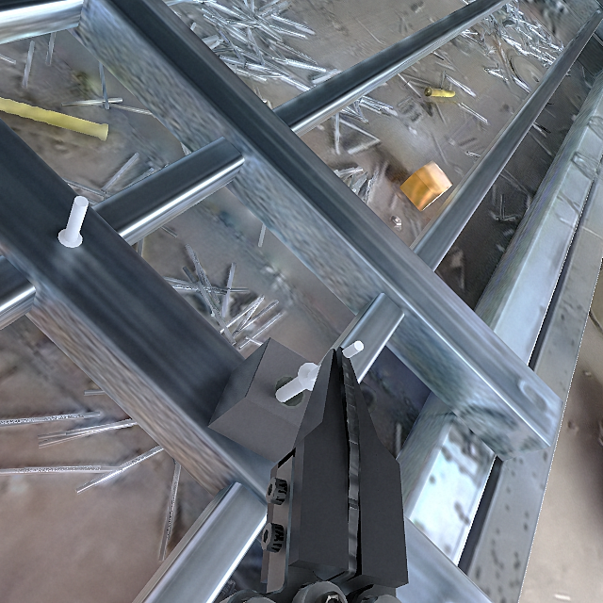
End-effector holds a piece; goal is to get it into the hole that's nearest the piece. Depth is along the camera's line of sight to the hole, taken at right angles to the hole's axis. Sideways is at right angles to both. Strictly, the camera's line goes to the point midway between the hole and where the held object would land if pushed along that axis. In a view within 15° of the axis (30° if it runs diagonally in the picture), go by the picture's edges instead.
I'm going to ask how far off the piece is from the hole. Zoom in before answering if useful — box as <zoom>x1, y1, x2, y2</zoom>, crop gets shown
<zoom>250, 340, 360, 450</zoom>
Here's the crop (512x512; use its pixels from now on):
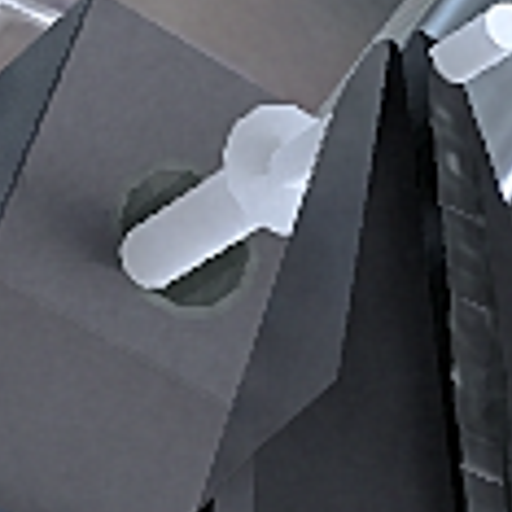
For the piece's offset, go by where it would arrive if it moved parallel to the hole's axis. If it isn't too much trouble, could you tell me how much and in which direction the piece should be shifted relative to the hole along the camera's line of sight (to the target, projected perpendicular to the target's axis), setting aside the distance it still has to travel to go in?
4.6 mm away from the camera
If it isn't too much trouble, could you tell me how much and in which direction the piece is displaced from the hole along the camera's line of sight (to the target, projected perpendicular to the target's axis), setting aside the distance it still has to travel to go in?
4.6 mm toward the camera
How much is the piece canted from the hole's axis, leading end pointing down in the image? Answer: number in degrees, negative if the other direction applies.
-1
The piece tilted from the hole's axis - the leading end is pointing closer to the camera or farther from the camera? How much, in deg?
Farther, 9°
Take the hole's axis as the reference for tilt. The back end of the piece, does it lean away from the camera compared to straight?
No
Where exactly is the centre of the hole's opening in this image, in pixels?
(185, 237)
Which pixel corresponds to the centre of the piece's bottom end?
(150, 255)
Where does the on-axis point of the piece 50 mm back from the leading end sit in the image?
(471, 47)
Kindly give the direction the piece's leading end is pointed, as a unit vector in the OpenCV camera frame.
[-0.40, 0.39, 0.83]
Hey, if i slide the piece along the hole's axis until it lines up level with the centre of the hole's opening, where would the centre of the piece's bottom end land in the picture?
(140, 262)
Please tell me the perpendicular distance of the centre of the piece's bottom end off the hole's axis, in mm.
4.7 mm
